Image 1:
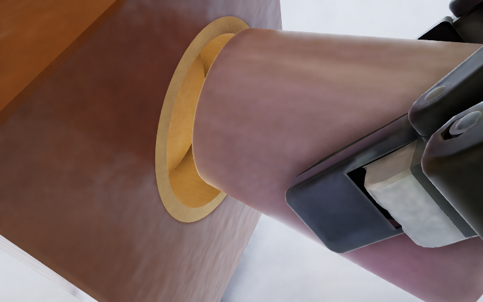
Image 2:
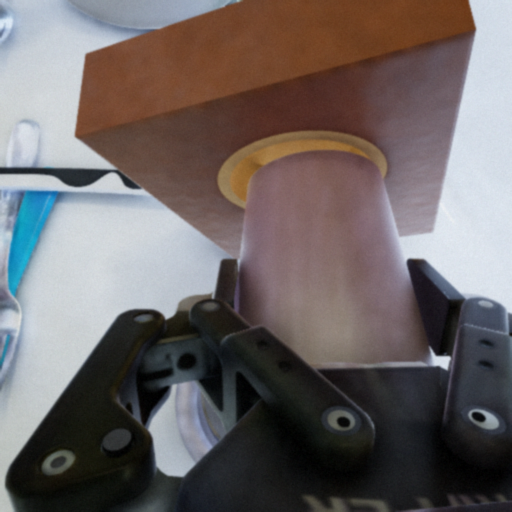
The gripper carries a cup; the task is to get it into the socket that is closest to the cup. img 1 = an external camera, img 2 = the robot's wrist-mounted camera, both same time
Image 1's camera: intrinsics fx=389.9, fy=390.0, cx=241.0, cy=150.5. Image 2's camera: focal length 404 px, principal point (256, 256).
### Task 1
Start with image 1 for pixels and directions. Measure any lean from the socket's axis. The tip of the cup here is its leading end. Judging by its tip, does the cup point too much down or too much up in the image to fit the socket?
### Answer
up
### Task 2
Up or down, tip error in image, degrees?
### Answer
Up 2°
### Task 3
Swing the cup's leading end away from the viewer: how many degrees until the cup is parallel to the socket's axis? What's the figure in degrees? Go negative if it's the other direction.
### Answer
+1
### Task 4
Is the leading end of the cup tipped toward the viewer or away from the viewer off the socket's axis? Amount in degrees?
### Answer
toward, 1 deg
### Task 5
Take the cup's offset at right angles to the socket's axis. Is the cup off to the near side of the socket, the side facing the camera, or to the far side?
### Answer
far
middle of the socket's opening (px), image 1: (219, 124)
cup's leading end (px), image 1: (231, 108)
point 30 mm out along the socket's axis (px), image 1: (297, 145)
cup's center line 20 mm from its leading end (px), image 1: (283, 123)
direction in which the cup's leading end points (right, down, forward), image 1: [-0.89, -0.30, 0.34]
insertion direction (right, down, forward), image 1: [-0.89, -0.26, 0.37]
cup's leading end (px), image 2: (312, 181)
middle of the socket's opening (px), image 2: (300, 181)
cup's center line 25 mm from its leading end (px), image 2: (316, 236)
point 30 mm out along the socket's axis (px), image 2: (305, 244)
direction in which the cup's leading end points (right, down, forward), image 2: [-0.03, -0.96, 0.27]
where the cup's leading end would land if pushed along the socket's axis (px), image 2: (312, 175)
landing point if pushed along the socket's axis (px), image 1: (225, 106)
